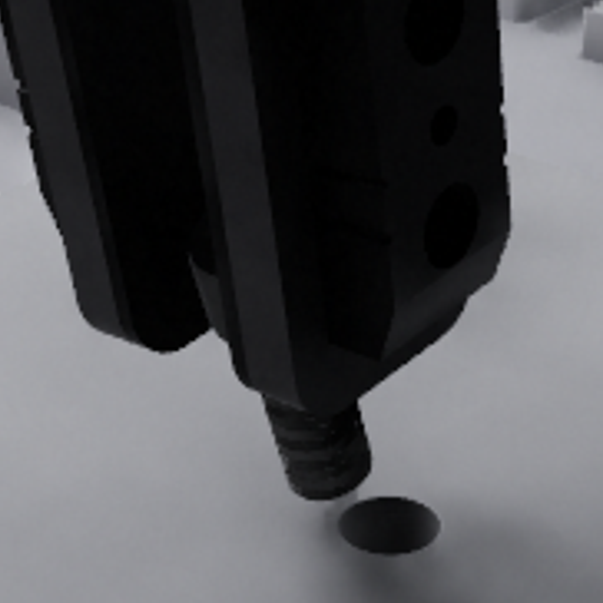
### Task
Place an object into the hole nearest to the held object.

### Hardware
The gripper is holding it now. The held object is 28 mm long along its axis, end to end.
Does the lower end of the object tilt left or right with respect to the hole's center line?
right

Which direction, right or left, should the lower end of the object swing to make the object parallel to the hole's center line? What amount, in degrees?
11° left

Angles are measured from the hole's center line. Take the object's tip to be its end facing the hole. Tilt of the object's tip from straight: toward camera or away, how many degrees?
Away, 12°

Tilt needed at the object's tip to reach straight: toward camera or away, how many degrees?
Toward, 12°

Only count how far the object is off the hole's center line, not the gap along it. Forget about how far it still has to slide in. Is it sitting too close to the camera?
No

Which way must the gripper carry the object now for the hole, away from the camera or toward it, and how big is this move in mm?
Toward the camera, 3 mm.

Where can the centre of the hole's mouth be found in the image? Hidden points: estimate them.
x=389, y=524

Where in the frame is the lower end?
x=330, y=471

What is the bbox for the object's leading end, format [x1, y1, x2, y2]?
[287, 439, 374, 503]

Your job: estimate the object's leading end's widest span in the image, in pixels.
88

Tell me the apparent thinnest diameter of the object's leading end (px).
61

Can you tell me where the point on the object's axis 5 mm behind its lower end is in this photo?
x=319, y=432

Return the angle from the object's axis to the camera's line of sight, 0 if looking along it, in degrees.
46

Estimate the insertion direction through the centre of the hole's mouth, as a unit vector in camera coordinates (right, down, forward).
[0.01, 0.87, 0.50]

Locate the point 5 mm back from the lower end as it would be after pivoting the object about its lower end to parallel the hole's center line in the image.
x=330, y=423

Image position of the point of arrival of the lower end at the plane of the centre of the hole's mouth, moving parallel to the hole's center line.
x=330, y=508
